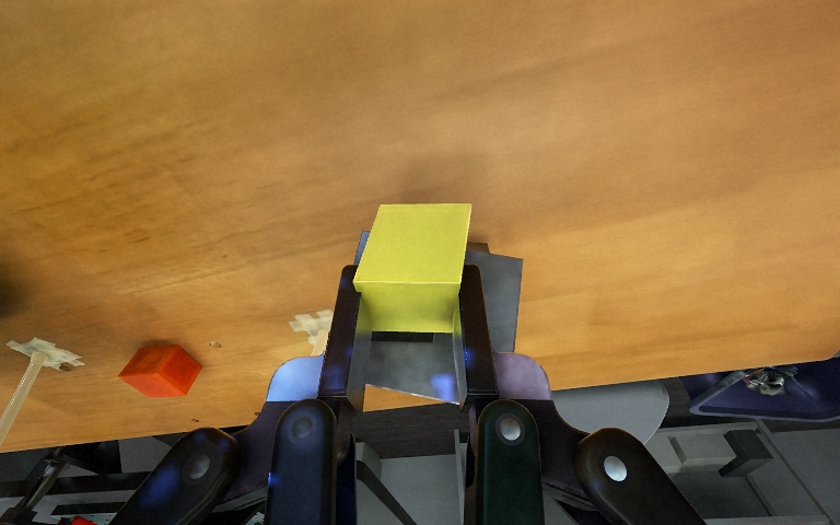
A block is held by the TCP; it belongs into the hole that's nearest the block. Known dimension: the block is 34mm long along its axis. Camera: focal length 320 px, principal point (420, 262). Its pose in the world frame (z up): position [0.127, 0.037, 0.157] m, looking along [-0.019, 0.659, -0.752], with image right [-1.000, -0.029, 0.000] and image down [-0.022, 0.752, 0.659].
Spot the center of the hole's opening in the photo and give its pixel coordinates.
(402, 302)
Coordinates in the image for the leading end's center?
(419, 296)
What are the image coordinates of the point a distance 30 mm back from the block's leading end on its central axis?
(417, 247)
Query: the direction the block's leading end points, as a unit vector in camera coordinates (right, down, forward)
[0.03, 0.56, 0.83]
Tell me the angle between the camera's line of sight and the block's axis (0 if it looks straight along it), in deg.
27.8 degrees
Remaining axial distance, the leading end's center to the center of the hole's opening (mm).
Hard to tell from nearly end-on: roughly 4 to 17 mm. A look from the side would settle it.
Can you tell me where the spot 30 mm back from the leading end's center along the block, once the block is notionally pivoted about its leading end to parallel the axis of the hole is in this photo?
(419, 273)
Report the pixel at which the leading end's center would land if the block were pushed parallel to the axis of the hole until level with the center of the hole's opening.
(419, 300)
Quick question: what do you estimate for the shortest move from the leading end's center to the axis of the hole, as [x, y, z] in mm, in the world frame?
[6.8, 0.6, 0.6]
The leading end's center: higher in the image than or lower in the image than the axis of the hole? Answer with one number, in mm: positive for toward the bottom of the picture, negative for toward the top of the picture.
-0.7
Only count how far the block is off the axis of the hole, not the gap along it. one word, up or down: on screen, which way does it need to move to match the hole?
down
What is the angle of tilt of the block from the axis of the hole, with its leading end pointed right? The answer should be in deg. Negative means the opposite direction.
1.4
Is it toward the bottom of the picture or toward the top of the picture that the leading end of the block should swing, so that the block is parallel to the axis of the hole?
up
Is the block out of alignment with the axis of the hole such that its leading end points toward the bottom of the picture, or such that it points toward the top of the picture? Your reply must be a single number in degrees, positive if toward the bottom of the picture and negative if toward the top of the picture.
15.5
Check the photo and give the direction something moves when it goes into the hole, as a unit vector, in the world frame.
[-0.03, 0.86, -0.51]
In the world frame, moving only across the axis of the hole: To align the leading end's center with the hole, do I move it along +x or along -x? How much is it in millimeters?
+x, 6.8 mm
